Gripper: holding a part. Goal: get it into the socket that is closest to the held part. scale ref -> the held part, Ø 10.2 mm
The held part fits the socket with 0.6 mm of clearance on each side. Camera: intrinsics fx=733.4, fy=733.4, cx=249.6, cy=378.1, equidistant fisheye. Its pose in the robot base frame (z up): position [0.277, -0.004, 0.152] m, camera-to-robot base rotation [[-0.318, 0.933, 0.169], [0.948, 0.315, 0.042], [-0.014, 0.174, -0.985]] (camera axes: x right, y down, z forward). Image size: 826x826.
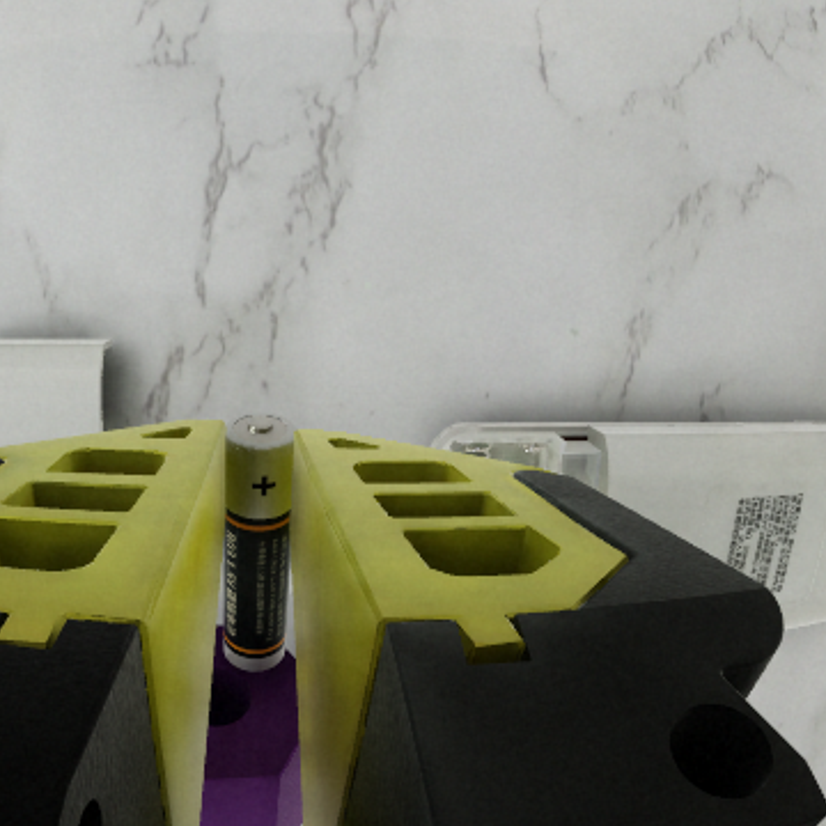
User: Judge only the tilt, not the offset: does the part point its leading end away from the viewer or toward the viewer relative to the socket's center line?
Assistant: Toward

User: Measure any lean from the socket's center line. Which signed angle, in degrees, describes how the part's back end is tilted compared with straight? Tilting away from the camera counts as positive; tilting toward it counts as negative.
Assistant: +5°

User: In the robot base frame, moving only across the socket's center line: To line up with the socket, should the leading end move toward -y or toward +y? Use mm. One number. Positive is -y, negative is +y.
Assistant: 4.7
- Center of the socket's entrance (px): x=215, y=696

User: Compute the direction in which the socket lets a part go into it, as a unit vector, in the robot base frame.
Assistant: [0.88, 0.29, -0.37]
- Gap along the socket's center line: 0.8 mm
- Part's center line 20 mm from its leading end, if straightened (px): x=255, y=571

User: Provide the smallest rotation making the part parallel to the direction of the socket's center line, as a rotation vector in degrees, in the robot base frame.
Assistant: [-1, 5, 1]
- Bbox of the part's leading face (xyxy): [223, 630, 284, 674]
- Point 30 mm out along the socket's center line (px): x=209, y=571

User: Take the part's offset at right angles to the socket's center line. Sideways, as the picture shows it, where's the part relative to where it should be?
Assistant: Too far right
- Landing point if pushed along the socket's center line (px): x=254, y=654
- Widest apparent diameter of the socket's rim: 72 px
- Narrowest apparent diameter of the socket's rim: 58 px

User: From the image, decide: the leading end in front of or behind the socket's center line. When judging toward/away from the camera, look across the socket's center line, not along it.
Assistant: Behind

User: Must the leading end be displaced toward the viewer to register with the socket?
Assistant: Yes
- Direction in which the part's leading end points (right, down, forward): [-0.02, 0.90, 0.44]
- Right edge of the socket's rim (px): x=251, y=696
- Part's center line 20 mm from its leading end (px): x=256, y=562
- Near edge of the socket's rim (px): x=215, y=726

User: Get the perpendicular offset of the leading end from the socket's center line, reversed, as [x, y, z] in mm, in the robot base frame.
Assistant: [5.0, -4.7, 8.3]
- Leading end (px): x=254, y=651
